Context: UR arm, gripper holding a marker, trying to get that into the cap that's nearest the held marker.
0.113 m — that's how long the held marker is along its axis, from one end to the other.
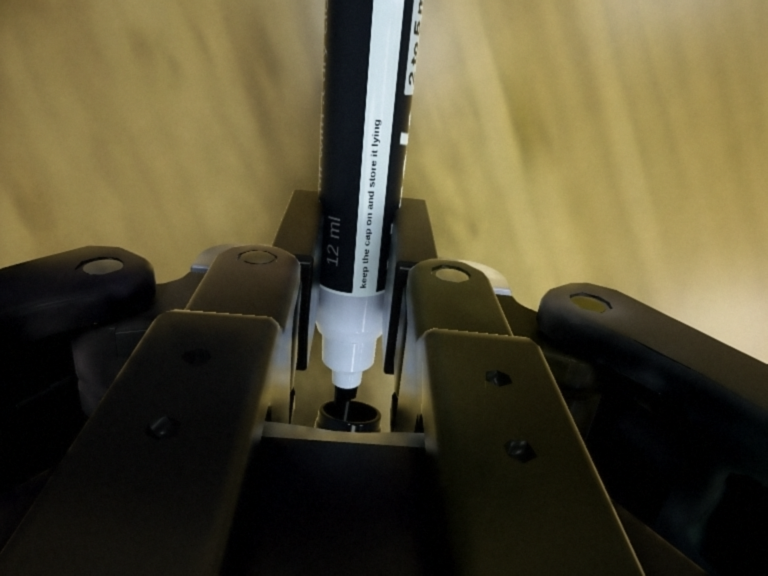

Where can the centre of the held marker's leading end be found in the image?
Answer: [341, 405]

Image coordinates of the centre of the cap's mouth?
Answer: [350, 410]

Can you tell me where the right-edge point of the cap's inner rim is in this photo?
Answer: [377, 414]

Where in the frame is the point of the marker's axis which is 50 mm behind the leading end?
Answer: [355, 200]

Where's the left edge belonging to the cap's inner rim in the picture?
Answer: [323, 407]

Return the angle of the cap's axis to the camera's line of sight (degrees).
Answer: 68.4°

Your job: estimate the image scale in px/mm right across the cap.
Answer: 4.2

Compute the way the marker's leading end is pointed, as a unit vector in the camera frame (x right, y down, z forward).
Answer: [-0.09, 0.92, 0.38]

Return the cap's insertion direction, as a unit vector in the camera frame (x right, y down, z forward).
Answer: [-0.14, 0.98, 0.15]

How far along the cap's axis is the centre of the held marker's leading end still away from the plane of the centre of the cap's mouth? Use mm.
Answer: 1.0 mm

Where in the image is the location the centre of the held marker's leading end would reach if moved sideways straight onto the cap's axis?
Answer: [351, 406]

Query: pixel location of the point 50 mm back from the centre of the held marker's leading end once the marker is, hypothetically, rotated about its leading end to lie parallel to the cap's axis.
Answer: [368, 195]

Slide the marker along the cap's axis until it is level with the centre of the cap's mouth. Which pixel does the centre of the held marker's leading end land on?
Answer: [340, 409]

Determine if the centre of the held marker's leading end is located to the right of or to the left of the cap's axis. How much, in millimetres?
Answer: Left, 2.4 mm

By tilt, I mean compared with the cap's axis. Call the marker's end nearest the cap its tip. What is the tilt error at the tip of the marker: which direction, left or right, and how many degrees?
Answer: Right, 2.8°

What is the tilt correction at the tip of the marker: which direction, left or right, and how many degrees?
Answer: Left, 2.8°

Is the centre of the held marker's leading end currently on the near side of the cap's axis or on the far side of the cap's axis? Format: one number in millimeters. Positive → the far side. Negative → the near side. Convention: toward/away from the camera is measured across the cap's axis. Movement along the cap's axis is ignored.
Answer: 0.3

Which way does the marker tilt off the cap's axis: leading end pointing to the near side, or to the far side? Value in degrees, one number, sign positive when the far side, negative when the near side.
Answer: 14.1

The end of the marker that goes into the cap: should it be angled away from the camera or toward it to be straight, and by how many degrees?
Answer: Toward the camera, 14.1°

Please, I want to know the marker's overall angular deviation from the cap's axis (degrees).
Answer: 14.3°
